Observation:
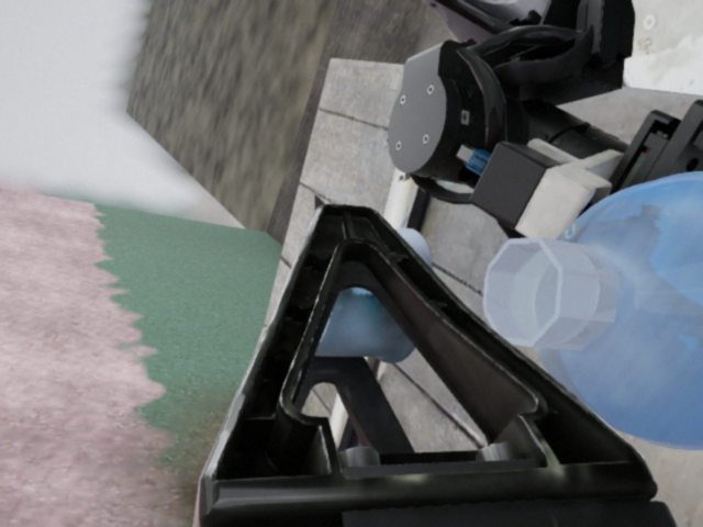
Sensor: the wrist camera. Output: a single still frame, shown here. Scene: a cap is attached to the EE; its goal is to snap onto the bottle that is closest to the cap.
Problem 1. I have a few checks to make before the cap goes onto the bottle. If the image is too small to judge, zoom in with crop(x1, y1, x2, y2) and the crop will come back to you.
crop(250, 110, 630, 490)
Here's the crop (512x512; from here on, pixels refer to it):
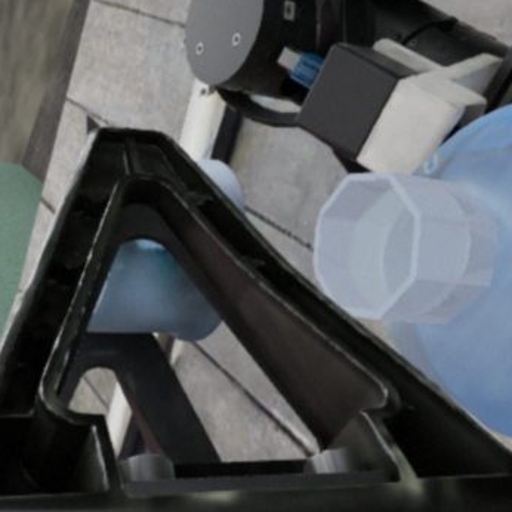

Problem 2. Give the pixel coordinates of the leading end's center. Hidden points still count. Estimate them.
(199, 250)

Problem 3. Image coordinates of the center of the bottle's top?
(363, 243)

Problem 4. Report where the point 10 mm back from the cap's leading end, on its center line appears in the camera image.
(148, 243)

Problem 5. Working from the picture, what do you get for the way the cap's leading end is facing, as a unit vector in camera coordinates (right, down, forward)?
[0.93, 0.13, 0.36]

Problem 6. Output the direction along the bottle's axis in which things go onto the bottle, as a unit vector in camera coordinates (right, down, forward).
[0.87, 0.13, 0.48]

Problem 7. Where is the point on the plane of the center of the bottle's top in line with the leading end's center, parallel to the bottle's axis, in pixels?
(315, 265)

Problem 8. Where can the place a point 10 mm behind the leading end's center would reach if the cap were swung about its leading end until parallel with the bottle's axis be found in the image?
(151, 244)

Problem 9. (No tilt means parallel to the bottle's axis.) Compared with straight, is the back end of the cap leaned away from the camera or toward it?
Away from the camera

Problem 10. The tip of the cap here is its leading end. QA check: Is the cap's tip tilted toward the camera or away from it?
The tip is tilted 7.8° toward the camera.

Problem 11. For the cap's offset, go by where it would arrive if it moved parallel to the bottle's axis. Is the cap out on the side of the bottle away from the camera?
Yes

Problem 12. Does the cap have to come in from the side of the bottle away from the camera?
Yes
